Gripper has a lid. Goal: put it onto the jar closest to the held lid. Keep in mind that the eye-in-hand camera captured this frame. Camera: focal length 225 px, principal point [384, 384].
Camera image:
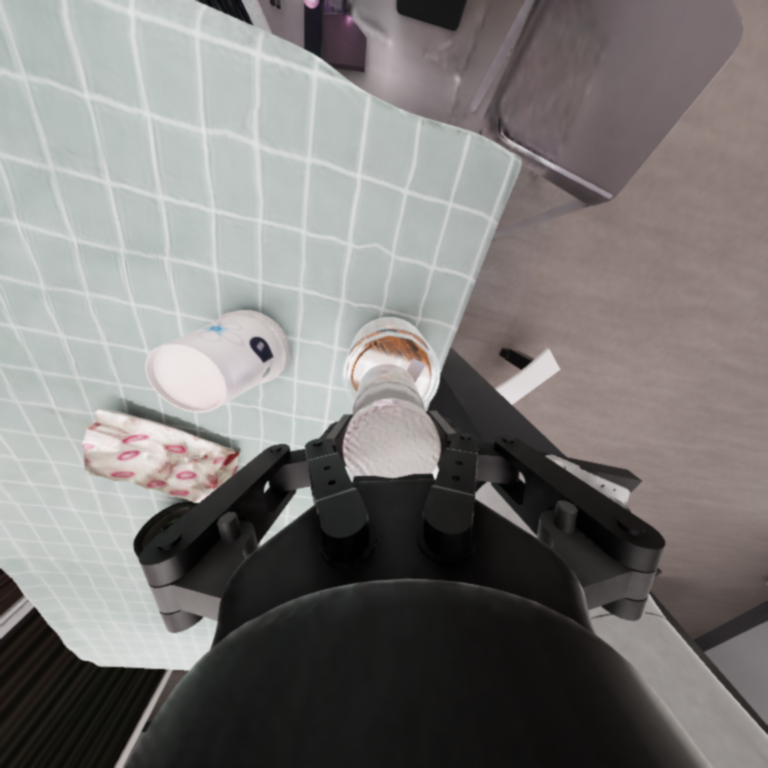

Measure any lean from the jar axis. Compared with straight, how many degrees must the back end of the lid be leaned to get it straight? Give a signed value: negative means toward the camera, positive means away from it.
+8.2°
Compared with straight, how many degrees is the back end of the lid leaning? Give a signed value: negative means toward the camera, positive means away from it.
-8.2°
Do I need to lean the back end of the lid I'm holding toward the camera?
No.
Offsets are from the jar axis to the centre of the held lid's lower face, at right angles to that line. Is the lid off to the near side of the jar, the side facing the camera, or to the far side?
far
